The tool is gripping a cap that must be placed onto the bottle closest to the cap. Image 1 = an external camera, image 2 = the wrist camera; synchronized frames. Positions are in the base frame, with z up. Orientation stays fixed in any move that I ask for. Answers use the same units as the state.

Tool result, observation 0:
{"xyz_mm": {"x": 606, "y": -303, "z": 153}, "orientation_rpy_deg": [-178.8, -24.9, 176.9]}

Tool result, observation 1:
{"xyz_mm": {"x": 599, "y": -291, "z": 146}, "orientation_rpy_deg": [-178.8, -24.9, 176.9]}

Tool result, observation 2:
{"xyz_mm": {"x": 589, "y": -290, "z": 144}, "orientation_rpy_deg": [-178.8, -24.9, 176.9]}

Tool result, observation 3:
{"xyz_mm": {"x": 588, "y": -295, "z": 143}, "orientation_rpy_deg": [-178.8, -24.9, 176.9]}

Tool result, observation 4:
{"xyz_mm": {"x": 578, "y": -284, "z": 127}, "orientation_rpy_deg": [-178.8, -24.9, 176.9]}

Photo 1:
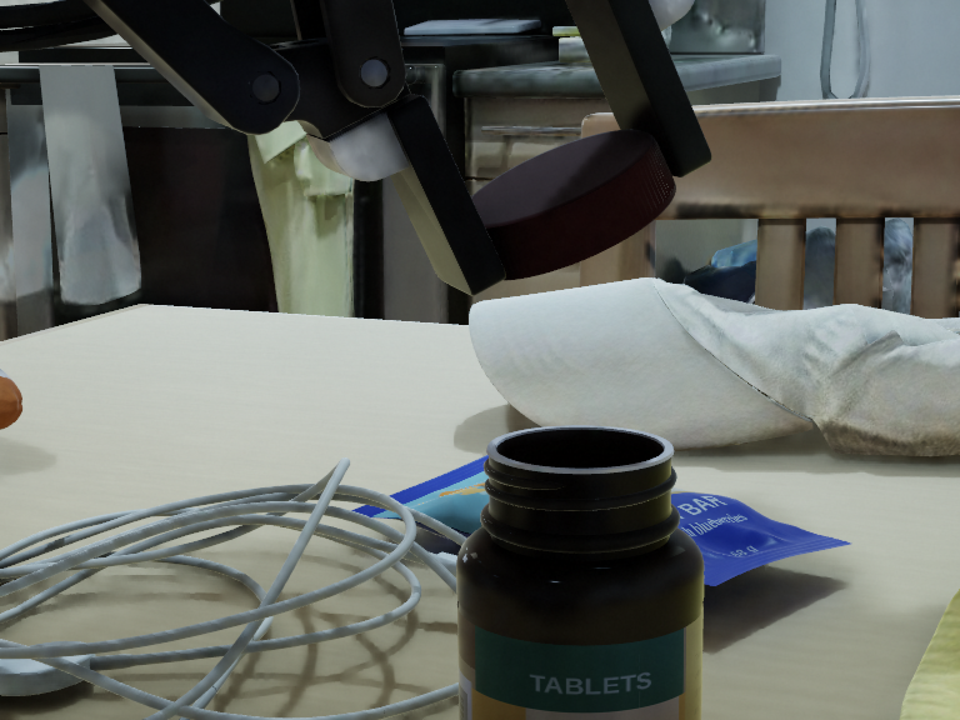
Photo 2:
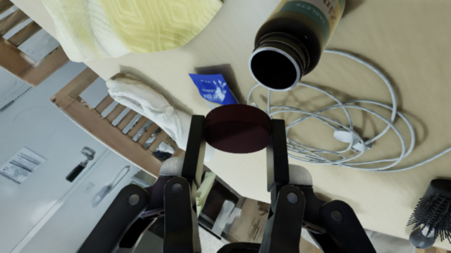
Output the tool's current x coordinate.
578 mm
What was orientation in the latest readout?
[-178.8, -24.9, 176.9]
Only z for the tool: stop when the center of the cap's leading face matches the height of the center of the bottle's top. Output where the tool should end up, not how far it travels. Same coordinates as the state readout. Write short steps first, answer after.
Now at {"x": 578, "y": -284, "z": 127}
Move by {"x": 0, "y": 0, "z": -40}
x: 578 + 0 = 578
y: -284 + 0 = -284
z: 127 - 40 = 87
Answer: {"x": 578, "y": -284, "z": 87}
